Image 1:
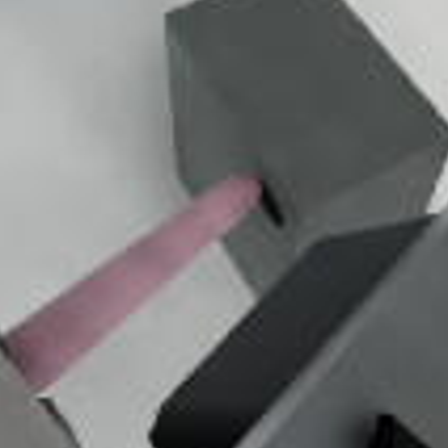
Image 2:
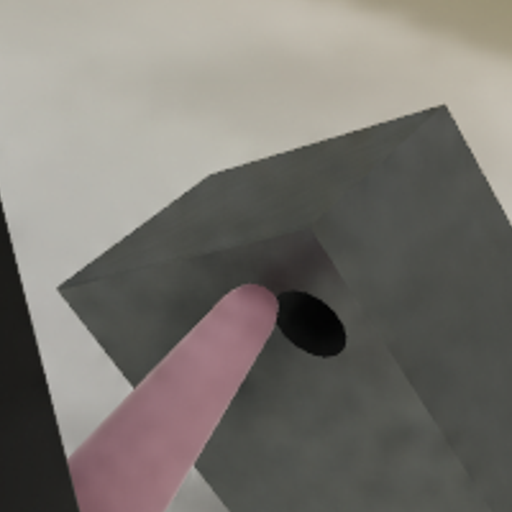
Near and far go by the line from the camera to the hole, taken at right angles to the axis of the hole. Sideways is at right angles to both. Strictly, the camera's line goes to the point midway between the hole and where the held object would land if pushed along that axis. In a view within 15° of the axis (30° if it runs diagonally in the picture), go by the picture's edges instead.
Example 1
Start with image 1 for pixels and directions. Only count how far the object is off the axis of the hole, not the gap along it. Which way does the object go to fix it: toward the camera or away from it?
Away from the camera, 3.8 mm.
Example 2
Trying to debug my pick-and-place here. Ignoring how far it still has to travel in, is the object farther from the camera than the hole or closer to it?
Closer
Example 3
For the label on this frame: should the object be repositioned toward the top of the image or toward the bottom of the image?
Bottom
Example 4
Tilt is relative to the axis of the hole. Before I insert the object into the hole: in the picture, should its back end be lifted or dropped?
Lifted
